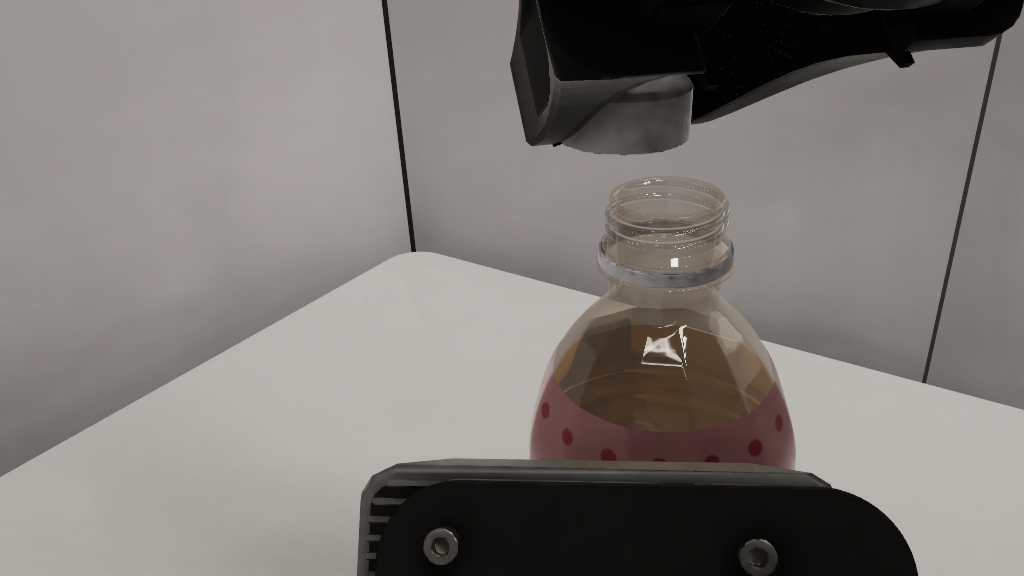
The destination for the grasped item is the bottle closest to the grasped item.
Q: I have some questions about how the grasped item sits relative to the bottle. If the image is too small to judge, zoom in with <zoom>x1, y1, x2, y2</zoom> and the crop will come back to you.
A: <zoom>500, 0, 830, 330</zoom>
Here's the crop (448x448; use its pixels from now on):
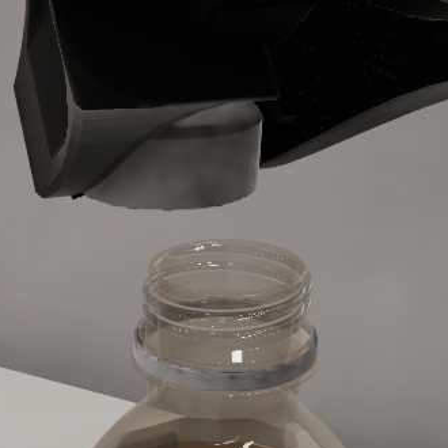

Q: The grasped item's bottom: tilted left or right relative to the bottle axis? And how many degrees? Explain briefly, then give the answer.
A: Bottom at [165, 183]
10 mm back along its center line: [167, 123]
If it were straight, that would be at [165, 123]
The difference has a component of 1.3 px right
At about 6.22 px/mm, that's 1.3 / 6.22 = 0.2 mm
Its top leans asin(0.2 / 10) = 1° that way, so its bottom points left
=> left, 1°

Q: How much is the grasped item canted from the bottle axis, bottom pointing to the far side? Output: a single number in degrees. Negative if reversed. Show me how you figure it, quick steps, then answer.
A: Bottom at [165, 183]
10 mm back along its center line: [167, 123]
If it were straight, that would be at [165, 123]
The difference has a component of 0.2 px to the far side
At about 1.6 px/mm, that's 0.2 / 1.6 = 0.1 mm
Its top leans asin(0.1 / 10) = 1° that way, so its bottom points to the near side
=> -1

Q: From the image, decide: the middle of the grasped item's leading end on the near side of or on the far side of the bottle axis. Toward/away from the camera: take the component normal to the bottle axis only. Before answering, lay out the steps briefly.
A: Bottom at [165, 183], bottle at [225, 264]
Gap along the axis ≈ 9.4 mm
Pushed straight on, it lands at [164, 237]
Its miss has a component of 27.4 px to the far side
Scale that way ≈ 2.16 px/mm
Offset = 27.4 / 2.16 = 12.7 mm
=> far side

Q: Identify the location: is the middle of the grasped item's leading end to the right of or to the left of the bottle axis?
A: left

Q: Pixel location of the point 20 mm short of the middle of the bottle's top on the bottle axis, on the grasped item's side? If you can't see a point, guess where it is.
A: [230, 140]

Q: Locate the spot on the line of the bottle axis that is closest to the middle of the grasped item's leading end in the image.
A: [227, 207]
